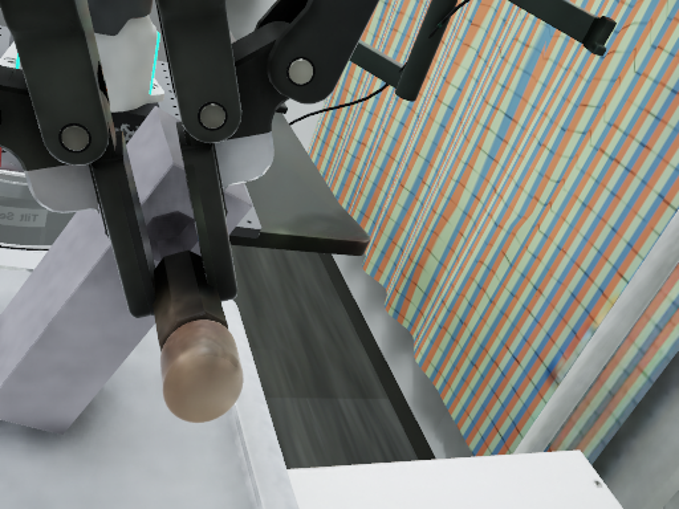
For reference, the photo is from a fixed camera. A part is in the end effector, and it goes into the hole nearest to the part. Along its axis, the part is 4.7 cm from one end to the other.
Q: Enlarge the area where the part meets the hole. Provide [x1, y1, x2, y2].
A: [20, 150, 370, 500]
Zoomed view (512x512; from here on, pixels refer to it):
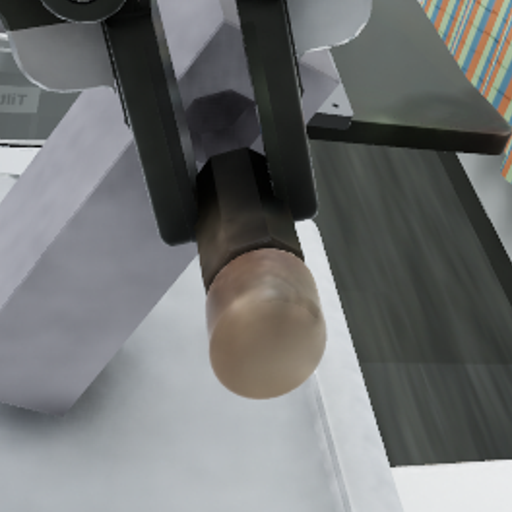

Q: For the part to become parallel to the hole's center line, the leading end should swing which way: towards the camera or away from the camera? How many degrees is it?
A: 11 degrees towards

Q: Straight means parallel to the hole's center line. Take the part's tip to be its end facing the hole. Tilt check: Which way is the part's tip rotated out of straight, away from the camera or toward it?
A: The tip is rotated 11° away from the camera.

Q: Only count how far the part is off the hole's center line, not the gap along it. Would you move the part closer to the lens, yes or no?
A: No
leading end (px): (234, 184)
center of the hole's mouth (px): (219, 128)
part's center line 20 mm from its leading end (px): (250, 245)
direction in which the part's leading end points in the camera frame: [-0.31, -0.43, 0.85]
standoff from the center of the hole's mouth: 19 mm
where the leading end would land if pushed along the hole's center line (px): (216, 118)
